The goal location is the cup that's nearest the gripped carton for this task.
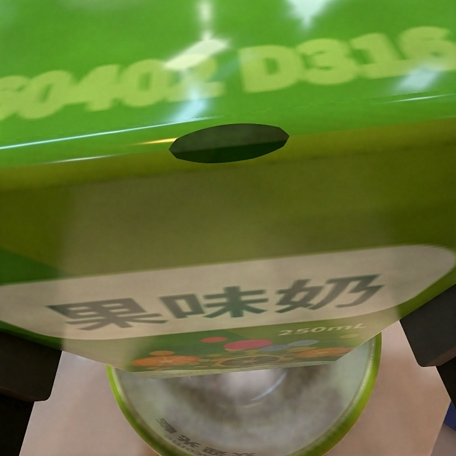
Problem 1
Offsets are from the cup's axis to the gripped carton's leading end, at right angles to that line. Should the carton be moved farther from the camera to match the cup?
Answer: Yes
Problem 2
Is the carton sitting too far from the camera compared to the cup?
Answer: No
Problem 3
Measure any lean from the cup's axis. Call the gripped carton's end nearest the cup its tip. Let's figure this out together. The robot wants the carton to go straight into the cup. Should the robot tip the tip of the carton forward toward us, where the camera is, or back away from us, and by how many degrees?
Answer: Forward toward us, 5 degrees.
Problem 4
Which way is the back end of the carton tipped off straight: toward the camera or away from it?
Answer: The back end is tipped toward the camera.
